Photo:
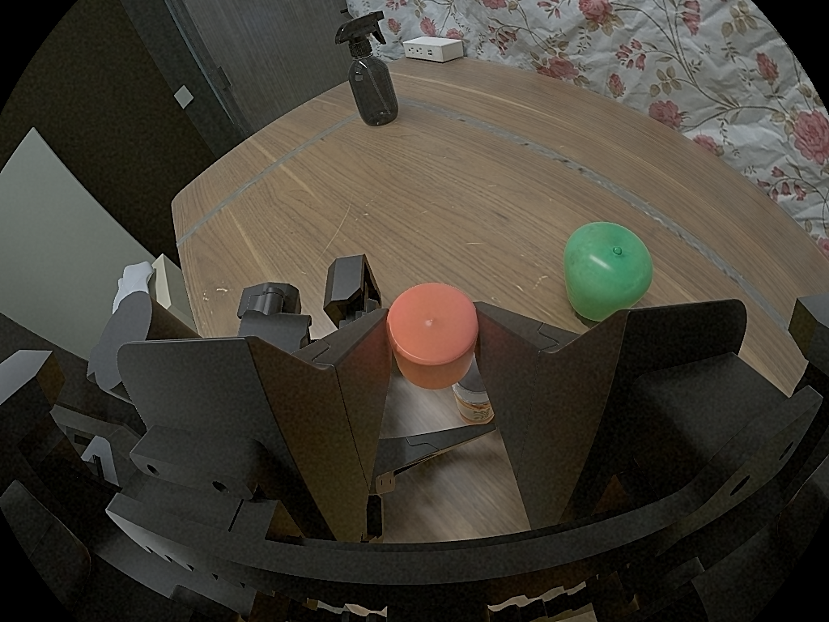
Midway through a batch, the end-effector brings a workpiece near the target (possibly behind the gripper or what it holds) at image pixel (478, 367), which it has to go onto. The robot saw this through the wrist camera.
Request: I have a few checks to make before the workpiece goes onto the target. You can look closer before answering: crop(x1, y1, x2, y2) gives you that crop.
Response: crop(360, 260, 550, 450)
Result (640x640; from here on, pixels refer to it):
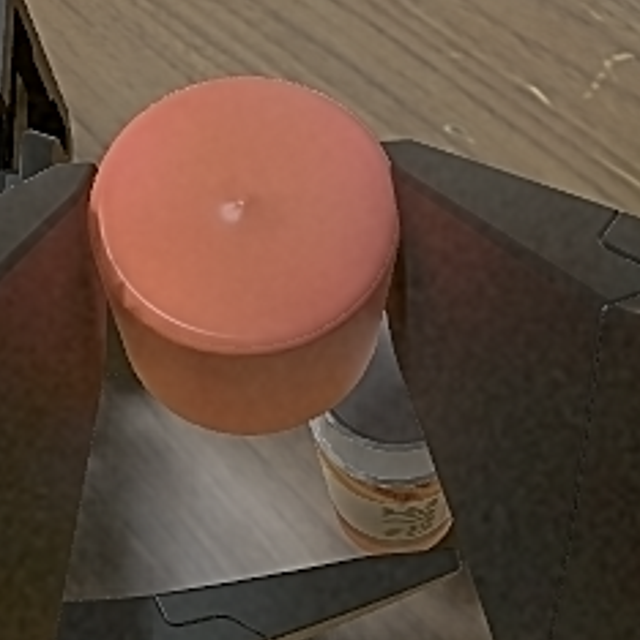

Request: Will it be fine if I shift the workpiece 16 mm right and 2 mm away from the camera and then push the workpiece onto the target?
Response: No. Swing the workpiece's tail end 6° left, pivoting on its lower end. Then make that move, and guide it straight on.
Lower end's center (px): [250, 311]
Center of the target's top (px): [398, 361]
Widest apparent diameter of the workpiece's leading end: 259 px
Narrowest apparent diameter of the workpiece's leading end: 238 px
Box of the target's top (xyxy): [305, 275, 490, 450]
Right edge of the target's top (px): [490, 343]
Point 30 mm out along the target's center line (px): [398, 272]
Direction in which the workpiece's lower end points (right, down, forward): [0.08, 0.49, 0.87]
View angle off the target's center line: 18°
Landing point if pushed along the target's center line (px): [279, 393]
